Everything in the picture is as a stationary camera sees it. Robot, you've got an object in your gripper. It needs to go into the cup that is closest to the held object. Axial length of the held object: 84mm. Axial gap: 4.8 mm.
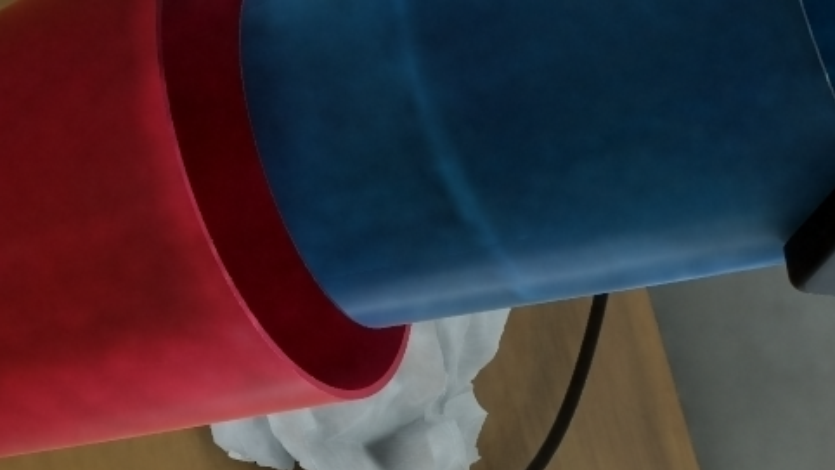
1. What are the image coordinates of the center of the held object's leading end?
(323, 146)
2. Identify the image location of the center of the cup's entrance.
(291, 149)
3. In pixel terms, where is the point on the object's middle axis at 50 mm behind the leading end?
(635, 47)
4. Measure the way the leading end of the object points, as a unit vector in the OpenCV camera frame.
[-0.91, 0.27, 0.32]
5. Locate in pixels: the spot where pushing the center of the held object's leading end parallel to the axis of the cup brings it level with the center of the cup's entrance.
(295, 155)
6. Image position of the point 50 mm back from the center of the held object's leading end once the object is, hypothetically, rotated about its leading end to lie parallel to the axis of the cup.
(627, 45)
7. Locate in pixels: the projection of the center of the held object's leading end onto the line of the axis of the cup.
(319, 140)
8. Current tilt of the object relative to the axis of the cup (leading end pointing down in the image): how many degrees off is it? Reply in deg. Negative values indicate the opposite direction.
-1
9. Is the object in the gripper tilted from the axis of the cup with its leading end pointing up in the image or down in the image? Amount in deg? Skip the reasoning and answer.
up, 1°
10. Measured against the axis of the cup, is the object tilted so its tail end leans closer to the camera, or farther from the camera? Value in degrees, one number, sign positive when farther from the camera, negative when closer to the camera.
4
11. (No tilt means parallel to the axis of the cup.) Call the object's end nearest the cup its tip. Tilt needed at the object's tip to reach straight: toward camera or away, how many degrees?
Away, 4°
